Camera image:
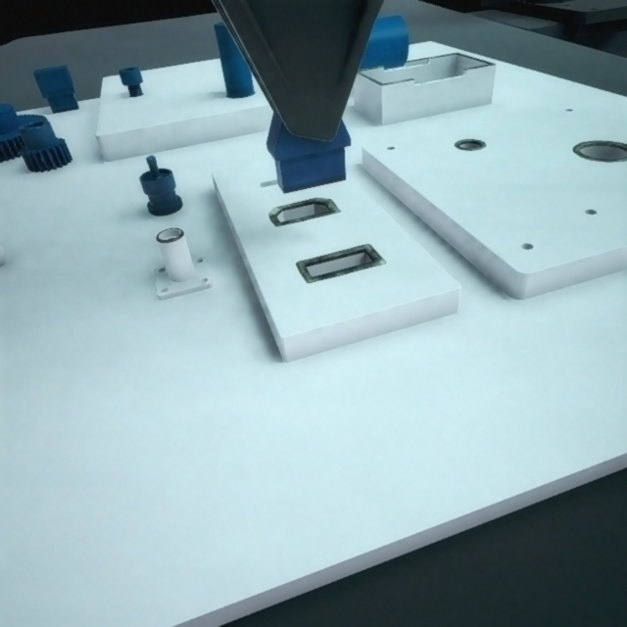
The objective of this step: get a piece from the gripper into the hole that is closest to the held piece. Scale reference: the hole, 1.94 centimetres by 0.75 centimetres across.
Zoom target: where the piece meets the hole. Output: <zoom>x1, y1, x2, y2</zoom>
<zoom>170, 70, 420, 320</zoom>
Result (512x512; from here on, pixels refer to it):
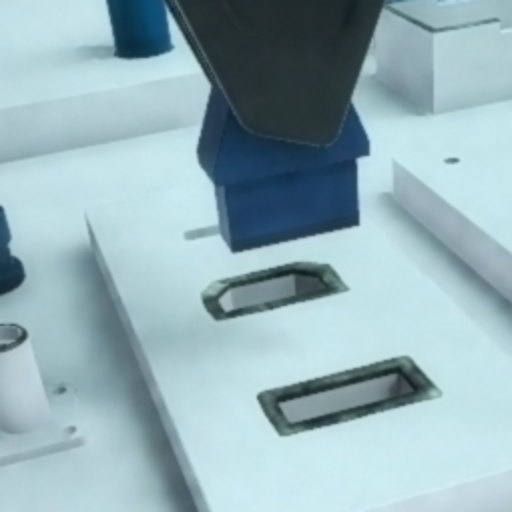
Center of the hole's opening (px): [346, 394]
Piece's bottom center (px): [289, 230]
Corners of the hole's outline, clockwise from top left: [273, 397], [399, 365], [420, 390], [289, 424]
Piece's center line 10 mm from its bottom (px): [283, 159]
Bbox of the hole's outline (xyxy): [273, 365, 420, 424]
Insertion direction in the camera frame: [0.09, 0.78, 0.62]
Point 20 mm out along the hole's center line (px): [337, 263]
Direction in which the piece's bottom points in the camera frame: [0.08, 0.77, 0.63]
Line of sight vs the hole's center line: 57.4 degrees
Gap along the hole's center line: 20.3 mm
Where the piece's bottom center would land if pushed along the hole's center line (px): [302, 357]
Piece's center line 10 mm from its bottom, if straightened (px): [282, 158]

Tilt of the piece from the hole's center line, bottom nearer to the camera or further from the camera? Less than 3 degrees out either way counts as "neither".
neither

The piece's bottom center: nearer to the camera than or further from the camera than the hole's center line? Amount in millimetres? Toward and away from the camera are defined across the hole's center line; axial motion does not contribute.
Further, 11.2 mm

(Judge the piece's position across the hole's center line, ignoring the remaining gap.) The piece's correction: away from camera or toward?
Toward the camera.

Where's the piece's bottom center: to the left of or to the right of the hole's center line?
Left

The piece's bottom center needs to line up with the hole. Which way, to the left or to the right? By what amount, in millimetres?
Right, 5.9 mm

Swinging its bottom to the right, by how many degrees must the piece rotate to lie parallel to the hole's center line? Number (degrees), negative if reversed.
0.5

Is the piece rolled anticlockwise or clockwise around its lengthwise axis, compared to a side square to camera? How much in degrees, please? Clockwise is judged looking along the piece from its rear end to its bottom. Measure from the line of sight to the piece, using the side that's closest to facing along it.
Anticlockwise, 15.8 degrees
